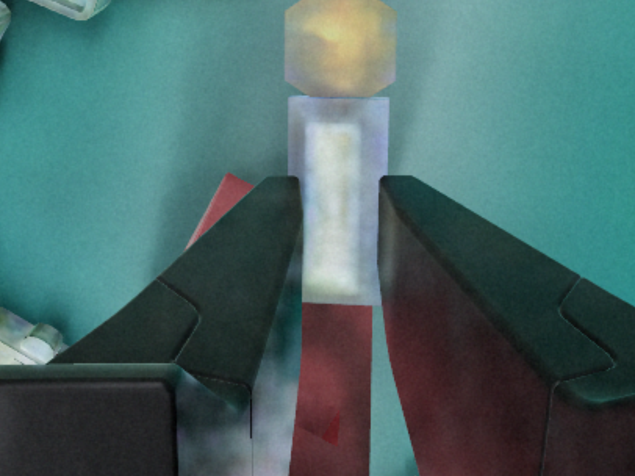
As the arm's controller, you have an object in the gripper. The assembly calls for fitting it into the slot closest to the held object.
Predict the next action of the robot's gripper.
Tilt the object's rear end 28° right, pivoting on its leading end. Then guide it straight in.
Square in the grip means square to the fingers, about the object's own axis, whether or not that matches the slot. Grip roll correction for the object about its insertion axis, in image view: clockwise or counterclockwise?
counterclockwise
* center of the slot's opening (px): (277, 396)
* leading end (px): (335, 301)
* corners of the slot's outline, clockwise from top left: (221, 347), (340, 410), (337, 447), (211, 379)
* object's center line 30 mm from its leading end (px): (338, 60)
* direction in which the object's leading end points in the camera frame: [0.00, 0.99, 0.14]
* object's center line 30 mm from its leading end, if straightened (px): (459, 96)
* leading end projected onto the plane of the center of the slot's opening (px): (279, 396)
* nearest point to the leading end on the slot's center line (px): (334, 301)
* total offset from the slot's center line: 0.2 mm
